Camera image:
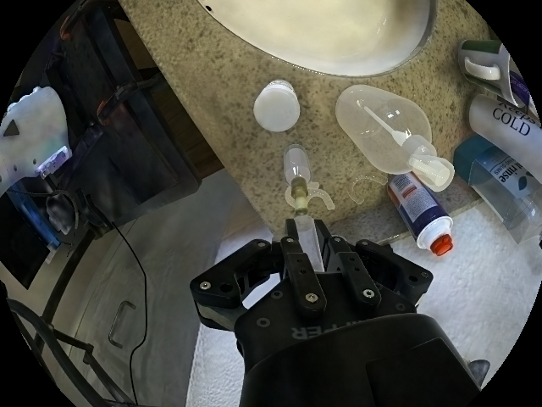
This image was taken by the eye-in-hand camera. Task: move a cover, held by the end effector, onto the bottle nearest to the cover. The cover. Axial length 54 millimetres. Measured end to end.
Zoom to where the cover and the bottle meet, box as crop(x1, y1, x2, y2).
crop(240, 190, 340, 290)
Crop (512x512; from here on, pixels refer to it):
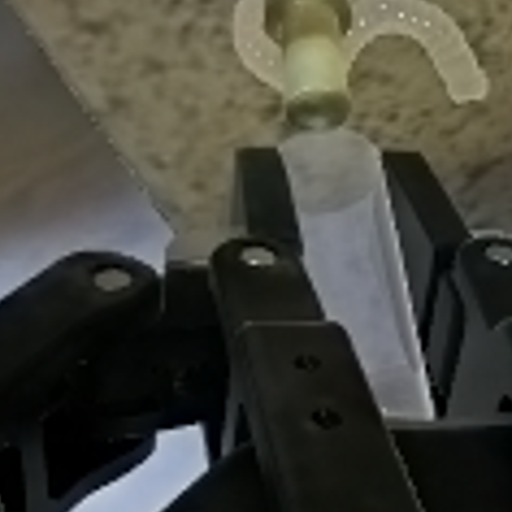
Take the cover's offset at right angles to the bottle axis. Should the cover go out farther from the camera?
No
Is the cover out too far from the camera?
Yes
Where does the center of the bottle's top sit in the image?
(317, 113)
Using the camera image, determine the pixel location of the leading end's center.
(322, 173)
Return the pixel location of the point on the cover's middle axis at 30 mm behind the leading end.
(344, 308)
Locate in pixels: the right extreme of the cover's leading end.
(382, 164)
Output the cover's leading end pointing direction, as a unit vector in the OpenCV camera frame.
[0.00, -0.61, 0.79]
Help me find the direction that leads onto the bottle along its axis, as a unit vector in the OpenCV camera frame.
[0.06, -0.63, 0.77]
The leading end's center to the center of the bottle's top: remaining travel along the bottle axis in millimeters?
13.3 mm
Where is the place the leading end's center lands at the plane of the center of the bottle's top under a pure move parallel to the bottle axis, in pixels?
(317, 121)
